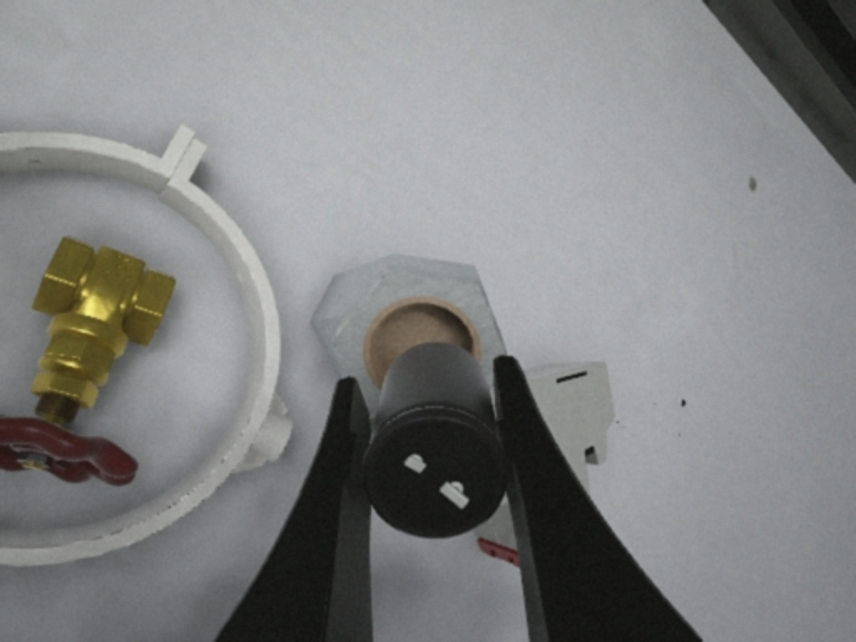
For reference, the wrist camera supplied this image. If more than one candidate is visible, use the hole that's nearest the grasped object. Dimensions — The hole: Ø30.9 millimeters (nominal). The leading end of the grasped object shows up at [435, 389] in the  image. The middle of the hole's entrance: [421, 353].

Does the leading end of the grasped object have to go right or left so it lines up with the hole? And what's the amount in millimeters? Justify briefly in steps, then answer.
Leading end at [435, 389], hole at [421, 353]
Gap along the axis ≈ 18.7 mm
Pushed straight in, it lands at [436, 363]
Its miss has a component of 14.7 px right
Scale that way ≈ 3.39 px/mm
Offset = 14.7 / 3.39 = 4.3 mm
Answer: 4.3 mm left
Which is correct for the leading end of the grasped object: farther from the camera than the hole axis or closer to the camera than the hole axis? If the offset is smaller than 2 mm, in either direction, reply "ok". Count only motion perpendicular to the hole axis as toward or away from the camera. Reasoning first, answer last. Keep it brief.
Leading end at [435, 389], hole at [421, 353]
Gap along the axis ≈ 18.7 mm
Pushed straight in, it lands at [436, 363]
Its miss has a component of 9.3 px farther from the camera
Scale that way ≈ 3.17 px/mm
Offset = 9.3 / 3.17 = 2.9 mm
Answer: Farther
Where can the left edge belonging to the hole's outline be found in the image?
[369, 351]
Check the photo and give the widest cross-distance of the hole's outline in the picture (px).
105
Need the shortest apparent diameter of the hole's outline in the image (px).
98
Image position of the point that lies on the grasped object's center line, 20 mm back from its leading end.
[435, 423]
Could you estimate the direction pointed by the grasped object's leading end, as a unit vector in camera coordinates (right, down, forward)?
[0.02, -0.29, 0.96]
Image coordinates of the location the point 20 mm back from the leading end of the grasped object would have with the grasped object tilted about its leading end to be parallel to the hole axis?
[435, 424]
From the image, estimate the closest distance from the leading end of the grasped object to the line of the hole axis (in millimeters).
5.2
